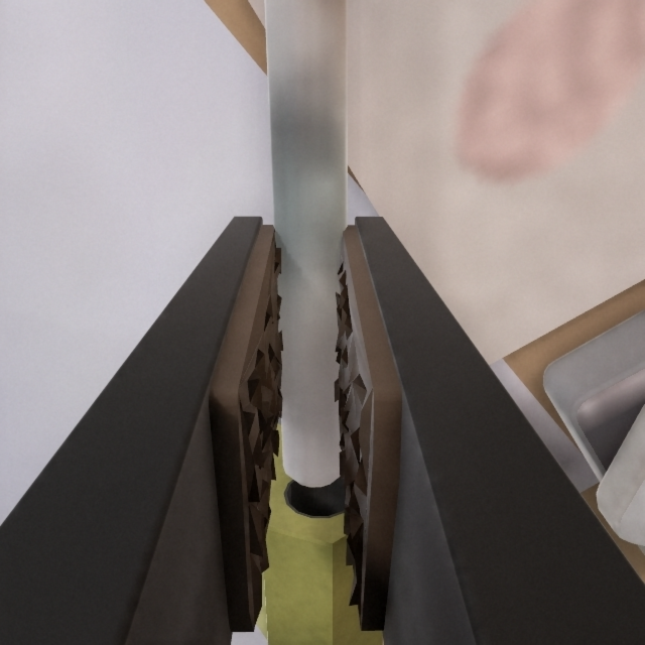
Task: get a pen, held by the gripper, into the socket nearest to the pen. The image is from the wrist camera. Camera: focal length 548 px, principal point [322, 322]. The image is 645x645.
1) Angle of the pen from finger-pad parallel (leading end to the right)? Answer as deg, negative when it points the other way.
1
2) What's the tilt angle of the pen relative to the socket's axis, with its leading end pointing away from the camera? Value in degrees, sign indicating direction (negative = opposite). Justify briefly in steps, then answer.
Leading end at [315, 476]
50 mm back along its center line: [308, 148]
If it were straight, that would be at [311, 149]
The difference has a component of 2.2 px further from the camera
At about 0.56 px/mm, that's 2.2 / 0.56 = 3.9 mm
Its back end leans asin(3.9 / 50) = 4° that way, so its leading end points nearer to the camera
Final answer: -4
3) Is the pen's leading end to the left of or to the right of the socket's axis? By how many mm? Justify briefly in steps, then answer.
Leading end at [315, 476], socket at [320, 493]
Gap along the axis ≈ 3.5 mm
Pushed straight in, it lands at [315, 493]
Its miss has a component of 4.7 px to the left
Scale that way ≈ 6.15 px/mm
Offset = 4.7 / 6.15 = 0.8 mm
Final answer: 0.8 mm left
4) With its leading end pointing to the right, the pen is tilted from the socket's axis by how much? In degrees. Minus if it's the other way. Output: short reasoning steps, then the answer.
Leading end at [315, 476]
50 mm back along its center line: [308, 148]
If it were straight, that would be at [311, 149]
The difference has a component of 2.7 px to the left
At about 7.7 px/mm, that's 2.7 / 7.7 = 0.4 mm
Its back end leans asin(0.4 / 50) = 0° that way
Final answer: 0
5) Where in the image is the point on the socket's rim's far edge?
[320, 472]
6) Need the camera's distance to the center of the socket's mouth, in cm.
9.3 cm
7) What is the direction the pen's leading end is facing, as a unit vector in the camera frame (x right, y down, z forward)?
[0.01, 0.96, 0.29]
